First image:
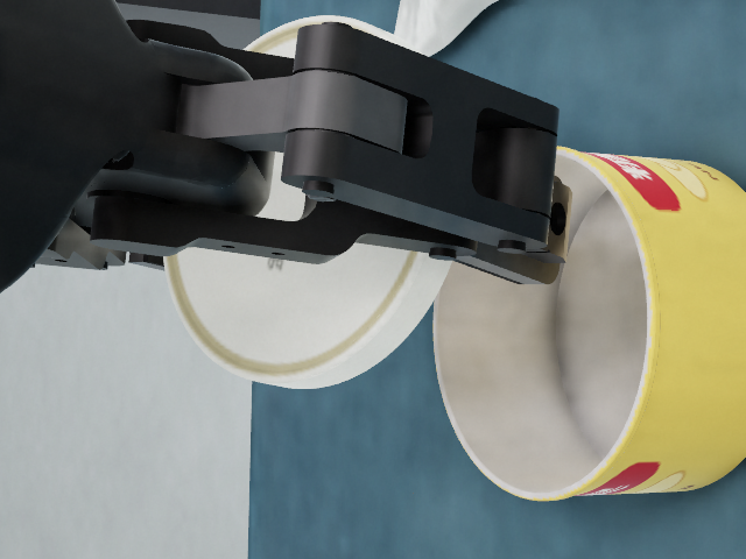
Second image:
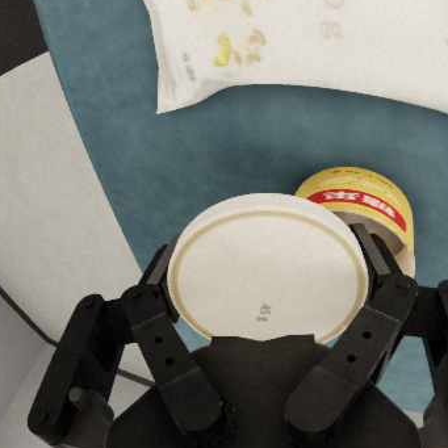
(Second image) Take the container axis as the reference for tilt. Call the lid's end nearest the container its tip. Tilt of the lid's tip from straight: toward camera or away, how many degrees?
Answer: Away, 11.0°
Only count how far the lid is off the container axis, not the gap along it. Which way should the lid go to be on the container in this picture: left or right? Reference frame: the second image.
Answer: right
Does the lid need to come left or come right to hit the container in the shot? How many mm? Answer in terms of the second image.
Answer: Right, 29.8 mm
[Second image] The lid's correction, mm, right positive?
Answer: 29.8 mm
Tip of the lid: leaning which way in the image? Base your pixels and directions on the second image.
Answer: Left
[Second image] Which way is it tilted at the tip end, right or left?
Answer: left
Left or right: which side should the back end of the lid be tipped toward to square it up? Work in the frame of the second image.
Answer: Left
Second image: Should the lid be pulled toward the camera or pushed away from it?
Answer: pushed
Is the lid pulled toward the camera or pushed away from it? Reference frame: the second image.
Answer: pulled
